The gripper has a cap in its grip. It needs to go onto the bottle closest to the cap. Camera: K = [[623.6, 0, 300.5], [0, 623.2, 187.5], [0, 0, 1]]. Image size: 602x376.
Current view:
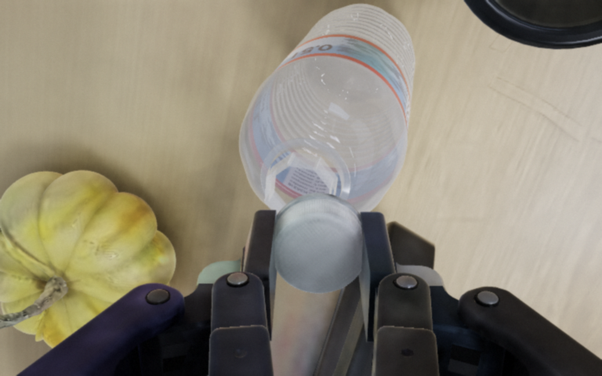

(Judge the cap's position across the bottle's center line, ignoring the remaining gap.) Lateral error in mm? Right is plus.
10 mm
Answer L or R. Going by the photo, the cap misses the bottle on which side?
R
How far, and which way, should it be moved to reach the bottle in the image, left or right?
10 mm left
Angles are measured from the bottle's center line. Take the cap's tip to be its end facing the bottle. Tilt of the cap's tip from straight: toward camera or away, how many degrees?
Away, 4°
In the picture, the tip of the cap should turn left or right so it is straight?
right
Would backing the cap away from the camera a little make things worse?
Yes
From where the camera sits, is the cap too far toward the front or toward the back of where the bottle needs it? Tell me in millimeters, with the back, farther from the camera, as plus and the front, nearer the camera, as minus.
+5 mm
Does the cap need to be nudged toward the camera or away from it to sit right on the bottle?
Toward it
